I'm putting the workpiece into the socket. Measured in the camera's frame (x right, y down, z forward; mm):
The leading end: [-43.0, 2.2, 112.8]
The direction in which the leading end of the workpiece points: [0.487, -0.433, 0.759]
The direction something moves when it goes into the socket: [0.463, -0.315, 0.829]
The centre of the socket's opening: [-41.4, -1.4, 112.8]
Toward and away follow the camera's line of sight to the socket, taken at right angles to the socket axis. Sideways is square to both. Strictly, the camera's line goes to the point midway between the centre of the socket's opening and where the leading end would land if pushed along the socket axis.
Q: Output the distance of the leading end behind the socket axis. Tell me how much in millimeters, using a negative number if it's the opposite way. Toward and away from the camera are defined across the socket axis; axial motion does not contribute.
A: 2
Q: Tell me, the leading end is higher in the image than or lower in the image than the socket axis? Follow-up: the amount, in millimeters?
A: 3 mm lower
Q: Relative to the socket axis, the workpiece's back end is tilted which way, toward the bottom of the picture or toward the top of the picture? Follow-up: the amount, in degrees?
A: 6 deg down
